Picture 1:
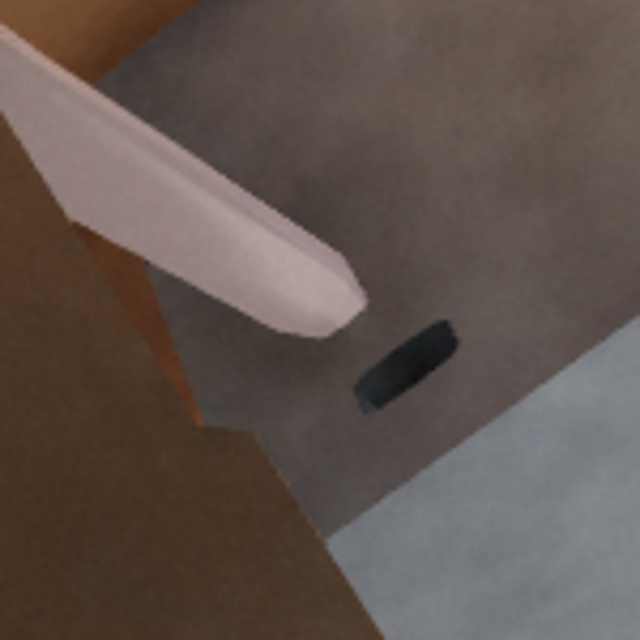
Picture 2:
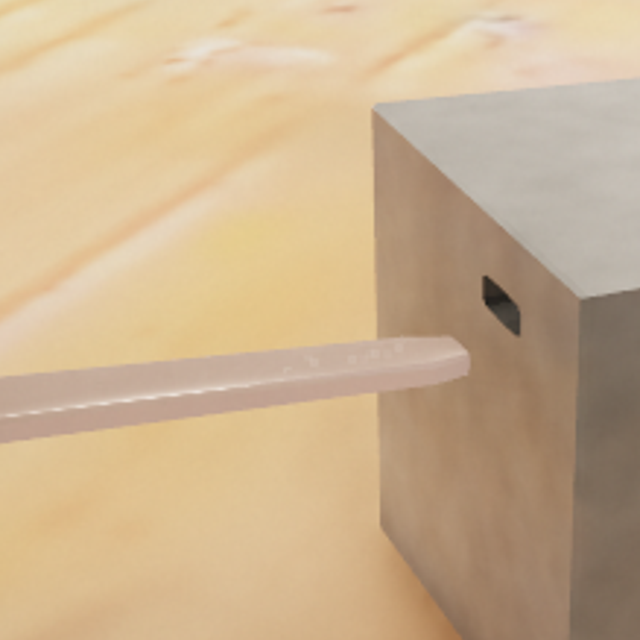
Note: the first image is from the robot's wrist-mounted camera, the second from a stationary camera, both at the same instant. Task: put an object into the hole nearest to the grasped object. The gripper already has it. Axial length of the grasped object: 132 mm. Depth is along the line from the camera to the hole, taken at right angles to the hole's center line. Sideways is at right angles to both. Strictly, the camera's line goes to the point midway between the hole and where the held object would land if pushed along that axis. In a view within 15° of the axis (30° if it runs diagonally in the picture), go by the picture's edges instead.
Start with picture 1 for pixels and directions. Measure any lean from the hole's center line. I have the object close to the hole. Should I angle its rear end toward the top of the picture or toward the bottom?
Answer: Top
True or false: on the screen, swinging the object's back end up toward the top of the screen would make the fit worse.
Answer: False
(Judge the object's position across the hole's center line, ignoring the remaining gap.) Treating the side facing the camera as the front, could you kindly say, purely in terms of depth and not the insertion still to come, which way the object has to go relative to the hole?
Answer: Toward the front
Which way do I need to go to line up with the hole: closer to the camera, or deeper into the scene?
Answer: Closer to the camera.
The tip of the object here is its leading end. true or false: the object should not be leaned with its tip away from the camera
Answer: true
